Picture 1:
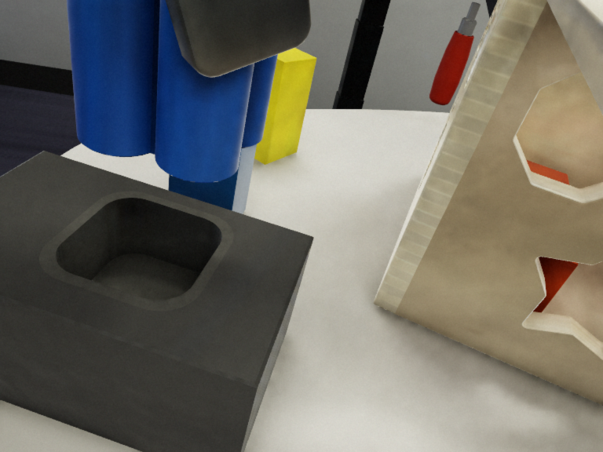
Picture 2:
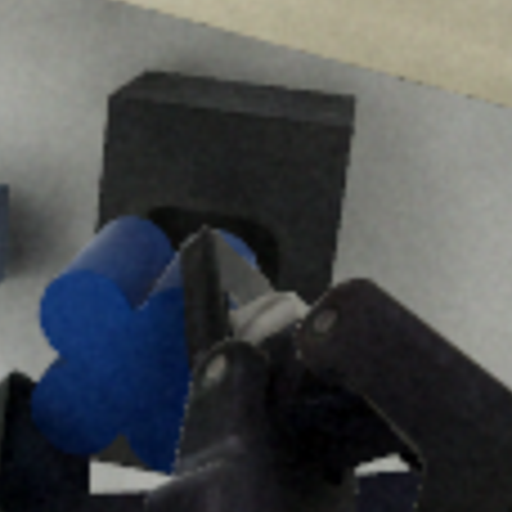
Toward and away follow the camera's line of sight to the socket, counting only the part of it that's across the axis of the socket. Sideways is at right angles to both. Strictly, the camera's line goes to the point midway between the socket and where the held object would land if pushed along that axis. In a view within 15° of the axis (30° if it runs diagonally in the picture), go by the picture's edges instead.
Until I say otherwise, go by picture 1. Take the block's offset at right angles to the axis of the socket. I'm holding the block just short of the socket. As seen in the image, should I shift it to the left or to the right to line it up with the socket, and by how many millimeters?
To the left, 7.2 mm

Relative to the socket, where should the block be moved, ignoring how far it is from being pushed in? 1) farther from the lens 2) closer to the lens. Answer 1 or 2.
1
